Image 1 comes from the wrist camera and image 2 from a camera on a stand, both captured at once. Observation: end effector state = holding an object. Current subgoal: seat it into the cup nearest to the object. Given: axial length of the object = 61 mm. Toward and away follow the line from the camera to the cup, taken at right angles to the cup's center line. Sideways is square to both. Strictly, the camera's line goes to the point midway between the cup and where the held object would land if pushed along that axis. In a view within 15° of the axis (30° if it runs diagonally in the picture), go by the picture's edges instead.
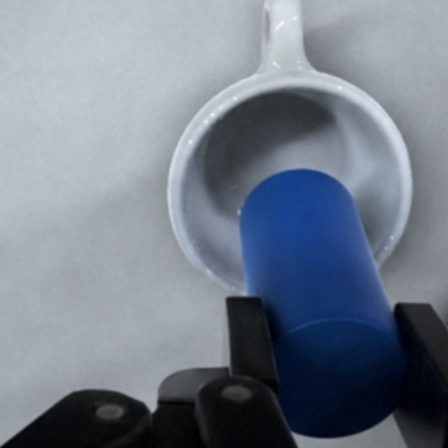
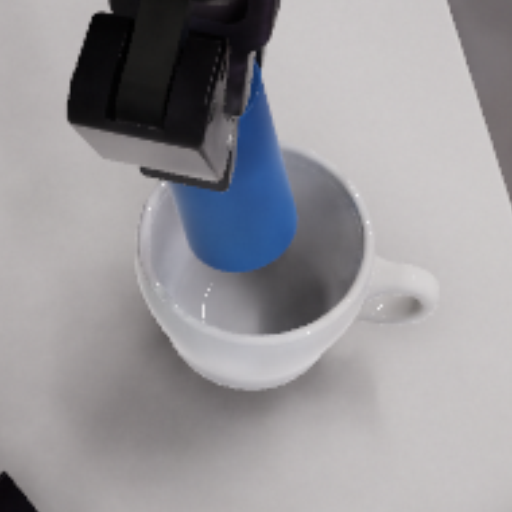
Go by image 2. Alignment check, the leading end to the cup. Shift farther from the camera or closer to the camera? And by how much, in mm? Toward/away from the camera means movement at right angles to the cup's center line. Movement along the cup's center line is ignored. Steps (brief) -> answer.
Image 2: leading end at (241, 225), cup at (255, 237)
Image 1: leading end at (297, 220), cup at (293, 199)
Let g be the gap along the axis, d the offset away from image 2's camera, and s the offset to the right in image 2
s ≈ -3.8 mm
In image 2 it looks 2.9 mm out along the axis: 0.49 g + 0.87 d + 0.01 s = 2.9
In image 1 it looks -1.4 mm across the axis (right is positive): -0.94 d + 0.35 s = -1.4
Solving: g = 5.9 mm, d = 0.1 mm
Answer: Closer, 0.1 mm

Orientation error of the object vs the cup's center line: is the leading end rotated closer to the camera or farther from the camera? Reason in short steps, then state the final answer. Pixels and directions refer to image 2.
Leading end at (241, 225)
10 mm back along its center line: (235, 204)
If it were straight, that would be at (243, 206)
The difference has a component of 2.0 px farther from the camera
At about 3.41 px/mm, that's 2.0 / 3.41 = 0.6 mm
Its tail end leans asin(0.6 / 10) = 3° that way, so its leading end points closer to the camera
Answer: Closer

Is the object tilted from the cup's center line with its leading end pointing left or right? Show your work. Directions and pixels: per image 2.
Leading end at (241, 225)
10 mm back along its center line: (235, 204)
If it were straight, that would be at (243, 206)
The difference has a component of 7.8 px left
At about 3.95 px/mm, that's 7.8 / 3.95 = 2.0 mm
Its tail end leans asin(2.0 / 10) = 12° that way, so its leading end points right
Answer: Right
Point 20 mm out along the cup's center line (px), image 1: (305, 223)
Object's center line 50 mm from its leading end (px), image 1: (324, 345)
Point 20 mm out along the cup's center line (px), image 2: (258, 199)
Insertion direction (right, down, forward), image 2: [-0.09, 0.51, 0.86]
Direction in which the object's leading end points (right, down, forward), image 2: [0.11, 0.56, 0.82]
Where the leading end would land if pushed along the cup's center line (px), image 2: (240, 236)
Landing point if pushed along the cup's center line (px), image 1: (294, 213)
